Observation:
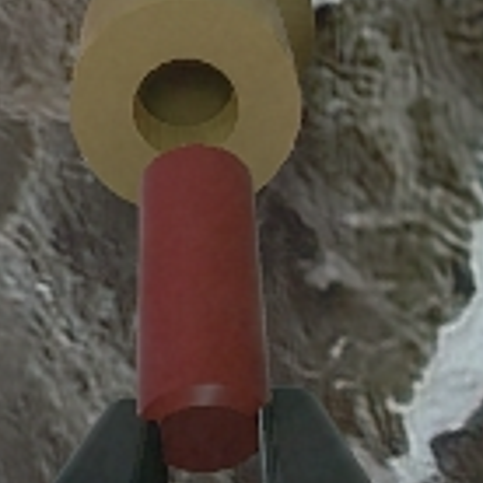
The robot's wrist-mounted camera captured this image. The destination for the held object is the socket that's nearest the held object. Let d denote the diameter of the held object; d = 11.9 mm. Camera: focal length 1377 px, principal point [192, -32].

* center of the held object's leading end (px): [196, 178]
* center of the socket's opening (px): [185, 108]
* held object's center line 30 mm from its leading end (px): [205, 420]
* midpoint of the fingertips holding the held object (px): [212, 463]
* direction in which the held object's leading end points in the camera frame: [-0.02, -0.58, 0.81]
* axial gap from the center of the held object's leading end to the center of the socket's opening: 21.6 mm
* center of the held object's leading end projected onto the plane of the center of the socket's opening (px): [192, 107]
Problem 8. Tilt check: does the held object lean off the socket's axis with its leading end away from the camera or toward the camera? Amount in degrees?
toward, 21°
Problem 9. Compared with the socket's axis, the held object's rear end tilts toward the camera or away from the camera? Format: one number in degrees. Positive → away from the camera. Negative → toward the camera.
21
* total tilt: 21°
